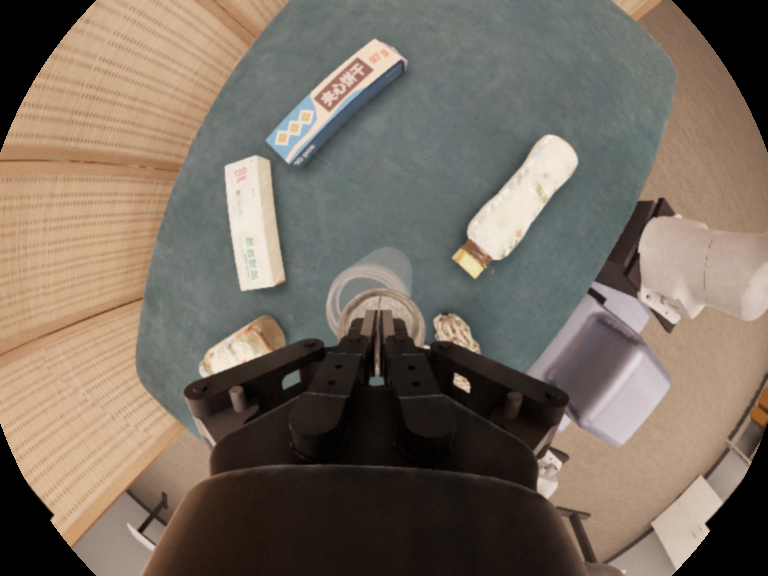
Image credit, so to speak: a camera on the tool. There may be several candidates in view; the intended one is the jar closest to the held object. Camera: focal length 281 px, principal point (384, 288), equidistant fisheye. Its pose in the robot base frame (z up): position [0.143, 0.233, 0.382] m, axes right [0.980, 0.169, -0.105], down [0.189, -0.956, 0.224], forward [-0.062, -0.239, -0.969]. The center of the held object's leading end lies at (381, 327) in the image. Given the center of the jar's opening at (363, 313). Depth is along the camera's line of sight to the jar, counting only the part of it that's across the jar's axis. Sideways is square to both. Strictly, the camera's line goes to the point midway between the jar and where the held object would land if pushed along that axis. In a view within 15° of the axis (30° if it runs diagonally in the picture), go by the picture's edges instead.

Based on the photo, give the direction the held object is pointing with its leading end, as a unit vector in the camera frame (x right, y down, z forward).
[-0.01, -0.07, 1.00]
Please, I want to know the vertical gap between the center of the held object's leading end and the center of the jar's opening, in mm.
27.0 mm
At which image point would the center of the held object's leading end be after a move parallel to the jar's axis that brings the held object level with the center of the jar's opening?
(385, 314)
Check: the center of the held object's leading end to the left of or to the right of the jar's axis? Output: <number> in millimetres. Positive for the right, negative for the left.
14.6
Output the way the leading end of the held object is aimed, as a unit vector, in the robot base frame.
[-0.08, -0.17, -0.98]
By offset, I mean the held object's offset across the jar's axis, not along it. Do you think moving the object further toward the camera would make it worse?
Yes
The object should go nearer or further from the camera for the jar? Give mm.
Further, 6.4 mm.
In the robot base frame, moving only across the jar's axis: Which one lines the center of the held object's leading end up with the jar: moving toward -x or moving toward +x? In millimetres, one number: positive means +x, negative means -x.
-15.7
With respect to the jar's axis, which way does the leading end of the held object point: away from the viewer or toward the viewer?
Away
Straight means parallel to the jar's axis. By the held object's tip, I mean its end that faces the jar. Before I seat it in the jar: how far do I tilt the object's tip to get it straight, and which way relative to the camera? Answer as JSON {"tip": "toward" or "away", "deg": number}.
{"tip": "toward", "deg": 11}
